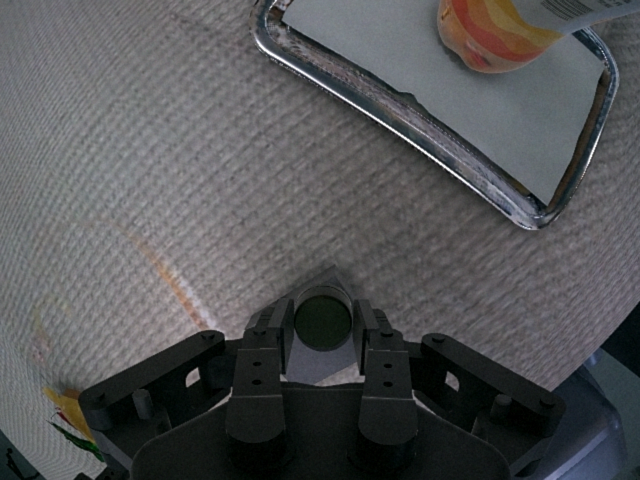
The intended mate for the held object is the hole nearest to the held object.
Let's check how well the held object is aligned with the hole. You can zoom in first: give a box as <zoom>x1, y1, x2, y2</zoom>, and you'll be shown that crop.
<zoom>190, 200, 370, 380</zoom>
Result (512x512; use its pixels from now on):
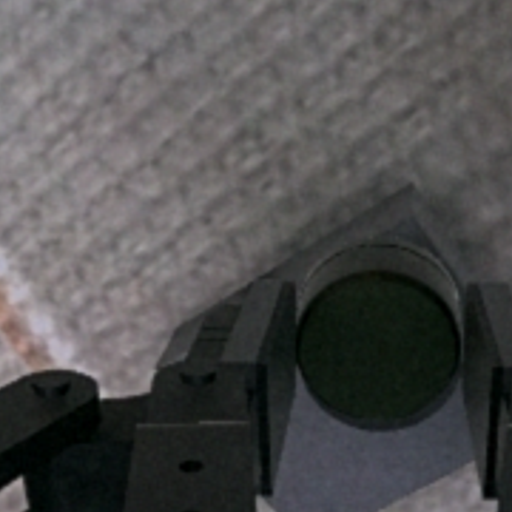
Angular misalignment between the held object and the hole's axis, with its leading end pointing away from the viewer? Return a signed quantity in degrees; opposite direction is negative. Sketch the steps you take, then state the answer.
If it were straight, the held object would be seen about 24° from end-on
It's seen about 24° from end-on
Its tail end leans 24 - 24 = 0°
=> 0
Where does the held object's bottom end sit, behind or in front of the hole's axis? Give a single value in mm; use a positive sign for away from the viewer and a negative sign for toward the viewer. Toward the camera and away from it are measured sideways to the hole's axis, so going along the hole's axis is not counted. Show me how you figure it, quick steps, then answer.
Leading end at (379, 311), hole at (380, 363)
Gap along the axis ≈ 15.8 mm
Pushed straight in, it lands at (380, 281)
Its miss has a component of 81.7 px toward the viewer
Scale that way ≈ 4.17 px/mm
Offset = 81.7 / 4.17 = 19.6 mm
=> -19.6
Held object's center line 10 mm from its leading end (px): (378, 333)
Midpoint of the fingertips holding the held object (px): (379, 347)
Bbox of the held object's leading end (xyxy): [299, 235, 459, 382]
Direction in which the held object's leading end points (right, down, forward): [0.02, -0.20, 0.98]
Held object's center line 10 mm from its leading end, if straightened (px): (377, 333)
